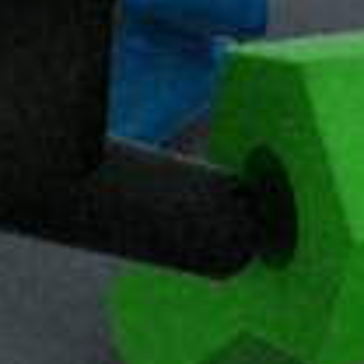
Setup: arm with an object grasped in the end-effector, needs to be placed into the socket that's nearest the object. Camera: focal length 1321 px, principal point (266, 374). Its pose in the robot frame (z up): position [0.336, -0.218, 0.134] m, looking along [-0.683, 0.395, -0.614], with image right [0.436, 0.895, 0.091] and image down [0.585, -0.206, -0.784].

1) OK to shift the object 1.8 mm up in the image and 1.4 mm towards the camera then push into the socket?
Not yet. Swing the object's tail end 20 degrees down in the image and 15 degrees away from the camera, pivoting on its leading end. Then make that move, and slide it straight in.
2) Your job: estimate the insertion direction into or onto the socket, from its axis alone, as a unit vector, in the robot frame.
[0.00, 1.00, 0.00]
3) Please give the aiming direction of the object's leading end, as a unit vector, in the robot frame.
[-0.01, 0.91, -0.42]
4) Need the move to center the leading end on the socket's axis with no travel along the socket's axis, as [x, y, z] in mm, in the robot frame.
[0.1, 0.0, 2.2]
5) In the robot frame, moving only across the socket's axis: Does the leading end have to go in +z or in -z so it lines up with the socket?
+z
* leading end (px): (238, 229)
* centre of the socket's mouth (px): (268, 208)
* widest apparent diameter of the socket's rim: 129 px
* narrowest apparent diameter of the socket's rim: 54 px
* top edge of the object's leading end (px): (243, 177)
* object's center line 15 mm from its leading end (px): (124, 200)
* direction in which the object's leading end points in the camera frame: [0.77, 0.13, 0.62]
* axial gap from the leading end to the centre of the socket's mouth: 3.3 mm
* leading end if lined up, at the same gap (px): (240, 212)
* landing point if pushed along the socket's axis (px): (265, 224)
